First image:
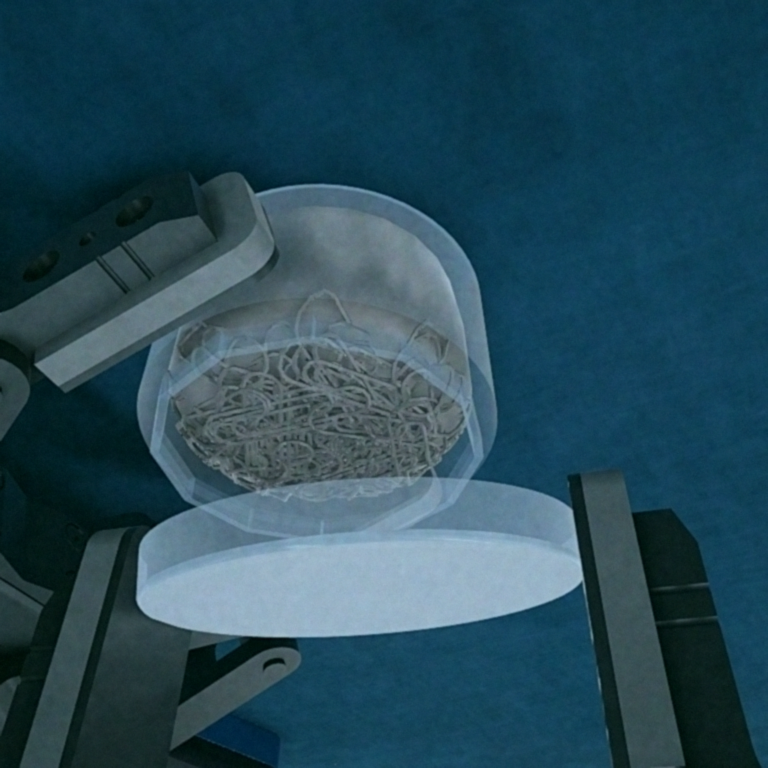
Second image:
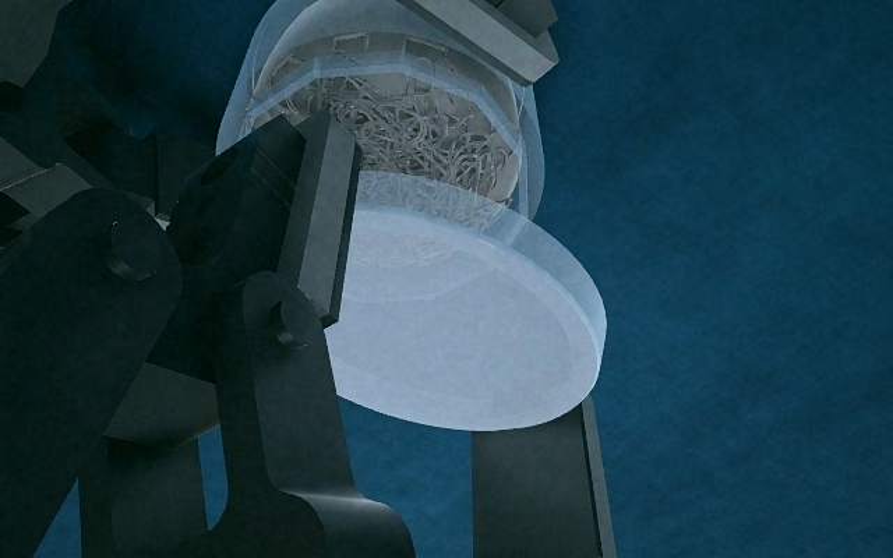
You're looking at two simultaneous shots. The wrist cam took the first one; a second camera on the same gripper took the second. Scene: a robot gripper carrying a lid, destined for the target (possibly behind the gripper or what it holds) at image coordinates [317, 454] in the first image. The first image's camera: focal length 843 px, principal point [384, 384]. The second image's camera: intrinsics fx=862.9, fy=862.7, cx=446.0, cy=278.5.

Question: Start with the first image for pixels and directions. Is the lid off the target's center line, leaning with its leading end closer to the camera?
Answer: Yes
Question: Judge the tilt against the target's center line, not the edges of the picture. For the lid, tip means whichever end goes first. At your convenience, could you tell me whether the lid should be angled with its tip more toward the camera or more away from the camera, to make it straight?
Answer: Away
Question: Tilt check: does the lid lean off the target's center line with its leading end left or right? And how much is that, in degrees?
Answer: 5° left
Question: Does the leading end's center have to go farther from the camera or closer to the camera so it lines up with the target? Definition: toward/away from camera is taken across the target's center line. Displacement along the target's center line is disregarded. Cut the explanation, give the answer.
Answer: Farther
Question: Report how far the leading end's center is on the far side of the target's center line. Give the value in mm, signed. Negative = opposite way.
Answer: -5.7
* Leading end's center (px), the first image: [361, 549]
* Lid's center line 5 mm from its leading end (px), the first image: [363, 584]
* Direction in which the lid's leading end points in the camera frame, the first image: [-0.07, -0.90, 0.43]
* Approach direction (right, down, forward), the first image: [0.00, -0.74, 0.67]
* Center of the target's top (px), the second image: [380, 198]
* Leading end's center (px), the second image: [421, 302]
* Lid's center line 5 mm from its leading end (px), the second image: [413, 326]
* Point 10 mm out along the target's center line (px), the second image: [376, 235]
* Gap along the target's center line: 20.8 mm
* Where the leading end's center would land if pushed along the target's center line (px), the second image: [423, 219]
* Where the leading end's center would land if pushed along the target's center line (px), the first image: [363, 433]
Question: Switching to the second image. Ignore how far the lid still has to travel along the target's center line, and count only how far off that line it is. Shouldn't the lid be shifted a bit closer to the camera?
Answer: Yes
